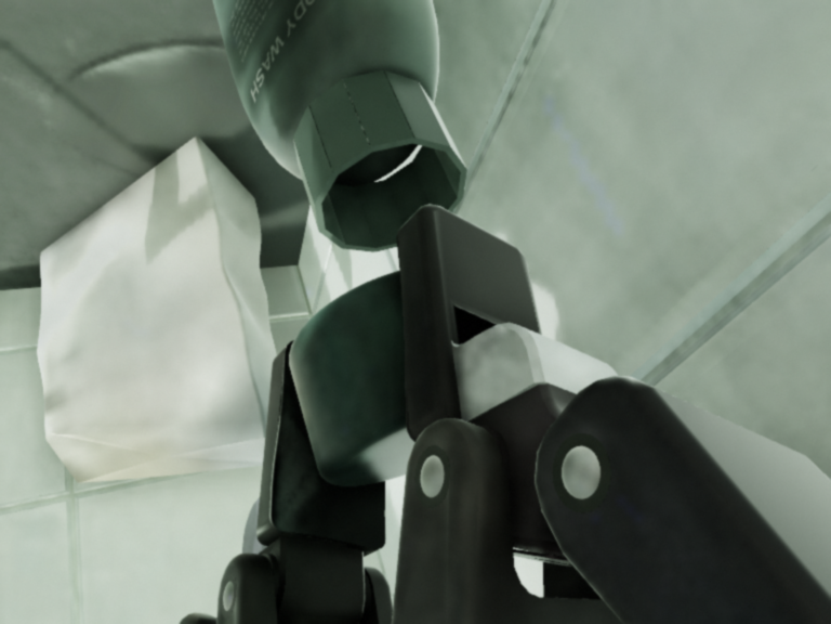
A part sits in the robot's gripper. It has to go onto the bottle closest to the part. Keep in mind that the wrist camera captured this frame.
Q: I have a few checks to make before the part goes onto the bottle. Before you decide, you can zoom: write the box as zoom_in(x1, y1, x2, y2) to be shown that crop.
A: zoom_in(100, 60, 610, 570)
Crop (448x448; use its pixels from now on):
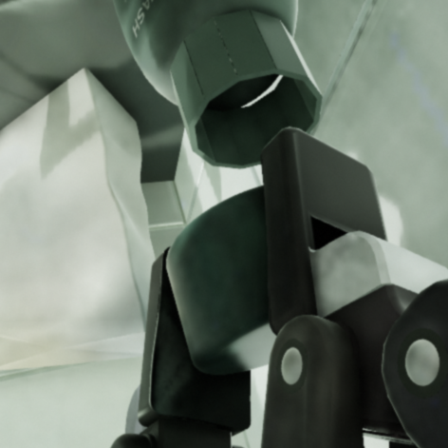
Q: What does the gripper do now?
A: Swing the part's rear end 6.2 deg to the near side, pivoting on its leading end. Shift the part 9.1 mm right and 4.6 mm to the far side. Then push it straight on.
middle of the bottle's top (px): (256, 124)
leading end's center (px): (252, 228)
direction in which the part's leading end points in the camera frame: [-0.33, -0.86, 0.40]
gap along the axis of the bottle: 28.6 mm
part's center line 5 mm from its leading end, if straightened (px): (259, 249)
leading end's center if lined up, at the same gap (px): (297, 222)
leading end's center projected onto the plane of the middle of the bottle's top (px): (215, 126)
